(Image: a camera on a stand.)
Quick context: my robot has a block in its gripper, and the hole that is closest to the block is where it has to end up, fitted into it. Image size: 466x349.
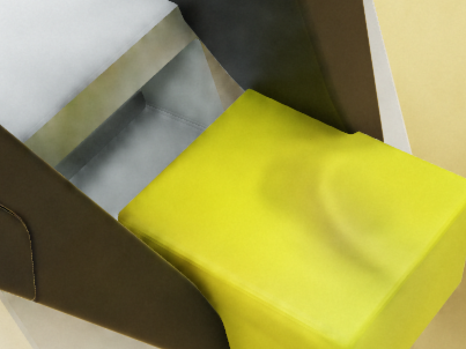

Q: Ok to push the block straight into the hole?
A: Not yet. Swing the block's rear end 2.7° up in the image and 11.3° towards the camera, pivoting on its leading end. Roll it 6.2° counterclockwise, as seen from its rear end. Shift the block 1.4 mm up in the image and 3.8 mm towards the camera. Then slide it straight in.

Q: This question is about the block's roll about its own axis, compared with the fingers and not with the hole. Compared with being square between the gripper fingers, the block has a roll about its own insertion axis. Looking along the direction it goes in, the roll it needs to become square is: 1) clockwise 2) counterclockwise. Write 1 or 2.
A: 2

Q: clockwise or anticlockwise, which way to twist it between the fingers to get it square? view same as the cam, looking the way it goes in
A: anticlockwise

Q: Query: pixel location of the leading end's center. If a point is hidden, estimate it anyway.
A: (189, 192)

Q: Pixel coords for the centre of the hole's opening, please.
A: (145, 159)

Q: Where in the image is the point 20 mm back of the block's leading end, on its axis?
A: (321, 262)

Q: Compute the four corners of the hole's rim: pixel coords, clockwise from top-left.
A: (36, 183), (197, 35), (237, 139), (94, 283)

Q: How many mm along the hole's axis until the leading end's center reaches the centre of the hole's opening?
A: 5.7 mm

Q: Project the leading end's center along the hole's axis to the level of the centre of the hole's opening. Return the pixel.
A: (159, 177)
